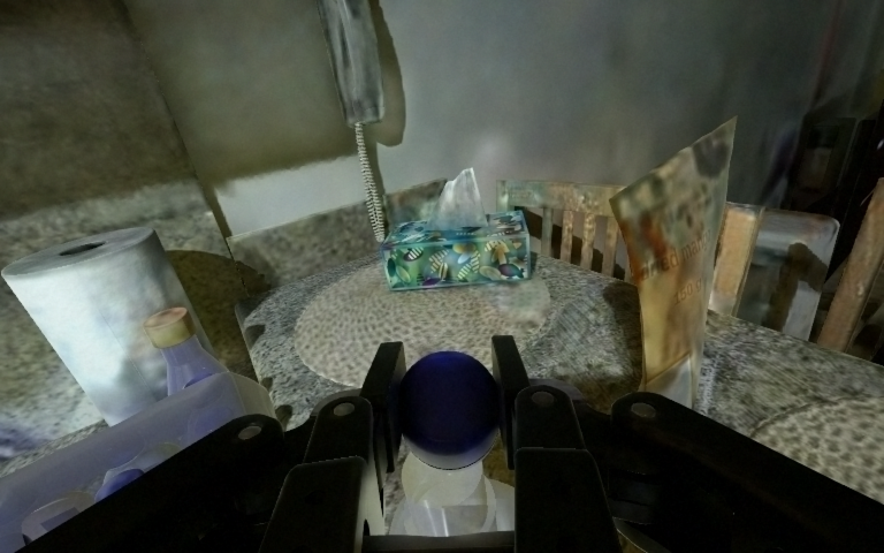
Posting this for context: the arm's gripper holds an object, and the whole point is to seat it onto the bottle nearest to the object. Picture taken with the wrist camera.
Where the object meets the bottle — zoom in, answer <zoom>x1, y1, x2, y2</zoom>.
<zoom>300, 283, 570, 553</zoom>
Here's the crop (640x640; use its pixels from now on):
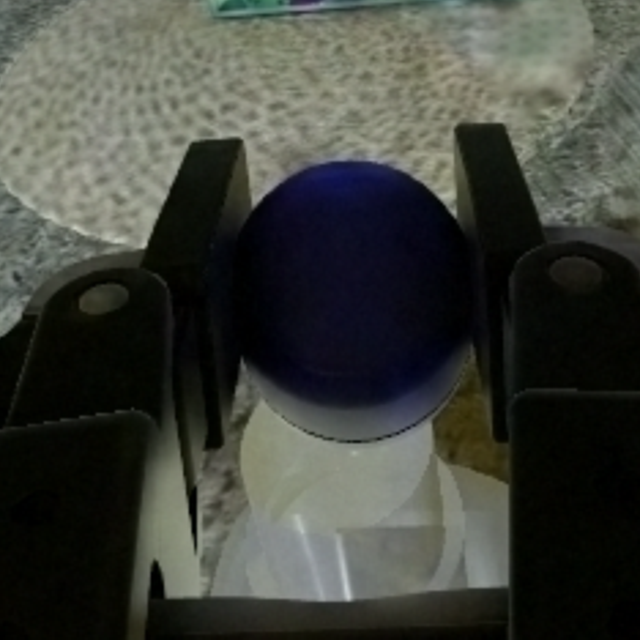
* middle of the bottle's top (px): (335, 438)
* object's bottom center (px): (357, 323)
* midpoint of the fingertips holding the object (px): (349, 196)
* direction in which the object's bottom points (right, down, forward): [0.08, 0.64, 0.77]
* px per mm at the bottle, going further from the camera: 6.5
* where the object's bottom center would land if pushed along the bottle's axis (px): (369, 391)
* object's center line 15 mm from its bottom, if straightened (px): (342, 237)
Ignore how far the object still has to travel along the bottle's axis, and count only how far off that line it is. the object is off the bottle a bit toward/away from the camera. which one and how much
away, 6.2 mm
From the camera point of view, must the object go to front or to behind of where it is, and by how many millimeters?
To front, 6.2 mm
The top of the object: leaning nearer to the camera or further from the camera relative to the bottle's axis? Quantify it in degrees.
25° nearer
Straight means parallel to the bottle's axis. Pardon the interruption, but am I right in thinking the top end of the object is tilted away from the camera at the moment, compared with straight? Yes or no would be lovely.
No
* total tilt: 25°
